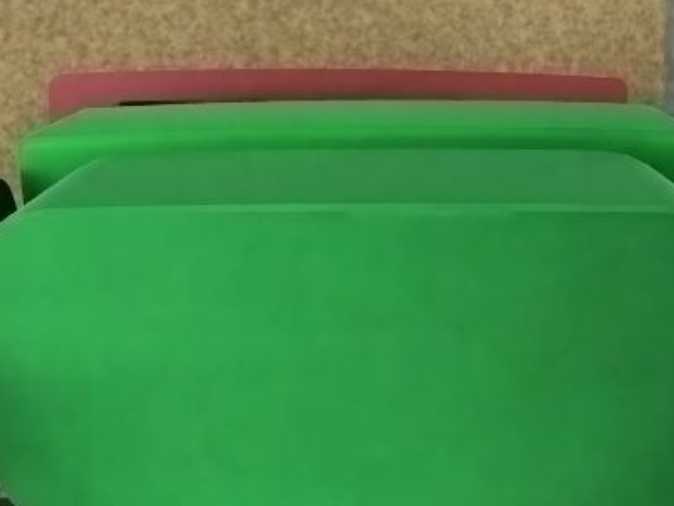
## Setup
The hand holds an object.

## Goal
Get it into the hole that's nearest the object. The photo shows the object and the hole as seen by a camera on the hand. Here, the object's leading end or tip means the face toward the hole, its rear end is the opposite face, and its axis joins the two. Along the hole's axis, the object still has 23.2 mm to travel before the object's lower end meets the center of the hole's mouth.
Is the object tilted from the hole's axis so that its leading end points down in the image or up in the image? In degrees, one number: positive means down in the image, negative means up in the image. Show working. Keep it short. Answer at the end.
Leading end at (365, 242)
30 mm back along its center line: (361, 351)
If it were straight, that would be at (434, 325)
The difference has a component of 25.2 px down in the image
At about 11.98 px/mm, that's 25.2 / 11.98 = 2.1 mm
Its rear end leans asin(2.1 / 30) = 4° that way, so its leading end points up in the image
Answer: -4

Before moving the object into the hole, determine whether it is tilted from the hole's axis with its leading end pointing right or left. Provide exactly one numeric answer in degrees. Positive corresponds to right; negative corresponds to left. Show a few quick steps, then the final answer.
Leading end at (365, 242)
30 mm back along its center line: (361, 351)
If it were straight, that would be at (434, 325)
The difference has a component of 70.8 px left
At about 12.35 px/mm, that's 70.8 / 12.35 = 5.7 mm
Its rear end leans asin(5.7 / 30) = 11° that way, so its leading end points right
Answer: 11

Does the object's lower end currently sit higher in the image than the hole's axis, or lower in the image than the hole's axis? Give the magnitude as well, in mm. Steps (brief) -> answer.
Leading end at (365, 242), hole at (351, 220)
Gap along the axis ≈ 23.2 mm
Pushed straight in, it lands at (334, 205)
Its miss has a component of 15.2 px up in the image
Scale that way ≈ 7.21 px/mm
Offset = 15.2 / 7.21 = 2.1 mm
Answer: 2.1 mm higher

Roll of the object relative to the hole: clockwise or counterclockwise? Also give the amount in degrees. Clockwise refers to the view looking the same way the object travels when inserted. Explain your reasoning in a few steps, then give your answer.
Across its leading end, its midline runs from (87, 245) to (645, 243)
Matched to the hole, that would run from (87, 236) to (644, 251)
So it's rolled about 2° counterclockwise
Answer: 2 deg counterclockwise

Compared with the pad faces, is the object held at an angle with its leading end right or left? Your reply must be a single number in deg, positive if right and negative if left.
1

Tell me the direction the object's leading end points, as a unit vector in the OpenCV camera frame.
[0.05, -0.34, 0.94]

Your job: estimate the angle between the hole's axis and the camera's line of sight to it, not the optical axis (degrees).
15
